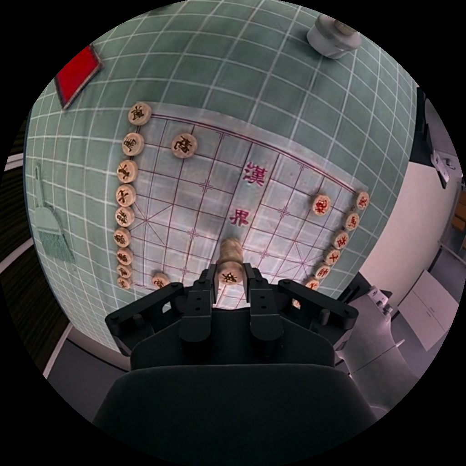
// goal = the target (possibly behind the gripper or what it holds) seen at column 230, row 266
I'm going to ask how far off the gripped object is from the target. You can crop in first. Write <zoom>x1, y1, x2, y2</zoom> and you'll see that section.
<zoom>180, 230, 280, 330</zoom>
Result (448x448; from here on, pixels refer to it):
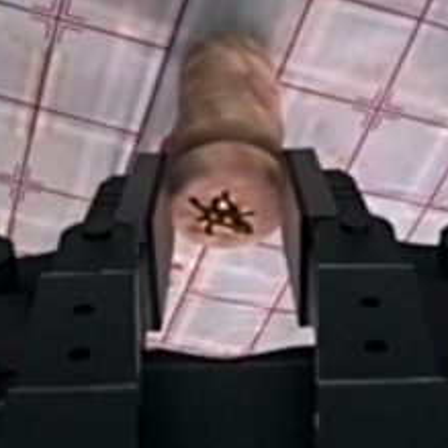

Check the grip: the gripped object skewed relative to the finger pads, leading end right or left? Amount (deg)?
0 deg

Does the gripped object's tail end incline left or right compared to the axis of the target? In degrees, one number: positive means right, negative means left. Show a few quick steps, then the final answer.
Leading end at (226, 180)
10 mm back along its center line: (227, 214)
If it were straight, that would be at (226, 210)
The difference has a component of 0.3 px right
At about 4.88 px/mm, that's 0.3 / 4.88 = 0.1 mm
Its tail end leans asin(0.1 / 10) = 1° that way, so its leading end points left
=> 1

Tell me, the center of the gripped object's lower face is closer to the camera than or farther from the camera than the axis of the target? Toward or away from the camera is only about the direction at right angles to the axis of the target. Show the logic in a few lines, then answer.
Leading end at (226, 180), target at (226, 165)
Gap along the axis ≈ 2.1 mm
Pushed straight on, it lands at (226, 174)
Its miss has a component of 8.0 px farther from the camera
Scale that way ≈ 3.6 px/mm
Offset = 8.0 / 3.6 = 2.2 mm
=> farther

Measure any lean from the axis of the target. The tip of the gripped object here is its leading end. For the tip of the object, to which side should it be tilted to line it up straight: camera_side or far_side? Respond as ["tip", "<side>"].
["tip", "far_side"]

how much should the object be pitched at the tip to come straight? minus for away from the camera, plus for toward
-8°

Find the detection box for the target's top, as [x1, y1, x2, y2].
[168, 118, 283, 208]

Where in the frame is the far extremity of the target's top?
(226, 209)

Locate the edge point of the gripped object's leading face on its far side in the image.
(227, 217)

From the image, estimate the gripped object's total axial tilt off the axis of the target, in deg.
8
